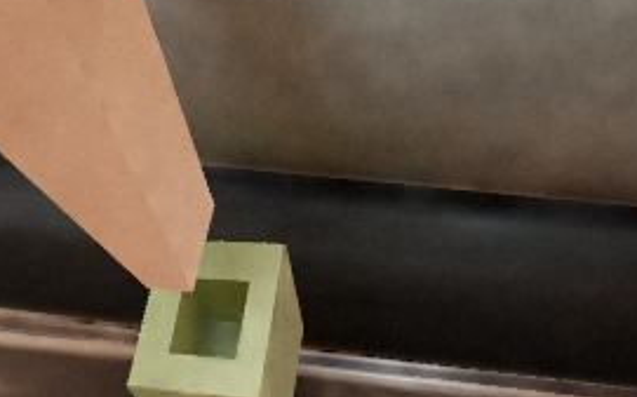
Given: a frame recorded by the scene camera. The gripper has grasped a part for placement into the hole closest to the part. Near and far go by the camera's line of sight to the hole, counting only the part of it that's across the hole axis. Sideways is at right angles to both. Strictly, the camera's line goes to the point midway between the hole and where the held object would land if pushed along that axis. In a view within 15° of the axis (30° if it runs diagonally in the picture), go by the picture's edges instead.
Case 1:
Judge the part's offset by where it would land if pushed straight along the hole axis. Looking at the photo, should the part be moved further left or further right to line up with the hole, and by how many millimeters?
Further left, 0.8 mm

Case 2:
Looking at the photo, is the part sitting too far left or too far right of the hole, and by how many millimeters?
Too far right, 0.8 mm

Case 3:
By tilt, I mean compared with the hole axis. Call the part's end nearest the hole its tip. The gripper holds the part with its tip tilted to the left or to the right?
The tip is tilted to the right.

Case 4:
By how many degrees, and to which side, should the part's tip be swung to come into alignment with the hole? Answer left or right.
6 degrees, left
